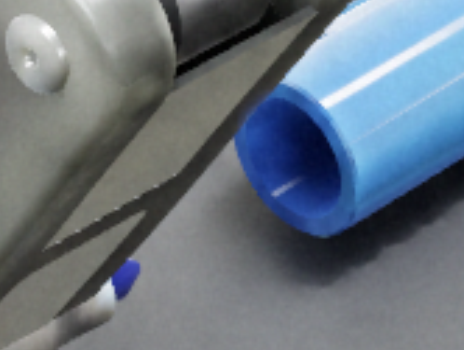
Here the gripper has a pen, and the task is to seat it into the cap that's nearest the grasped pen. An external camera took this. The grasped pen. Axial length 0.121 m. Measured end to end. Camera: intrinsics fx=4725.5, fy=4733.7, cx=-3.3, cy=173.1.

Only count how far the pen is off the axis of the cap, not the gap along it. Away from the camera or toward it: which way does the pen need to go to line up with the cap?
away
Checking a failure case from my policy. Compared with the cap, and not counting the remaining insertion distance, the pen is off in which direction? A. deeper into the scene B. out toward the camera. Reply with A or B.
B
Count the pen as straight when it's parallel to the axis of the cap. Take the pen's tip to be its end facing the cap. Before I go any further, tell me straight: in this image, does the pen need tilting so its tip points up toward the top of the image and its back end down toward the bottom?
Yes
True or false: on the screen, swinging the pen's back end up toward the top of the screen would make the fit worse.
True
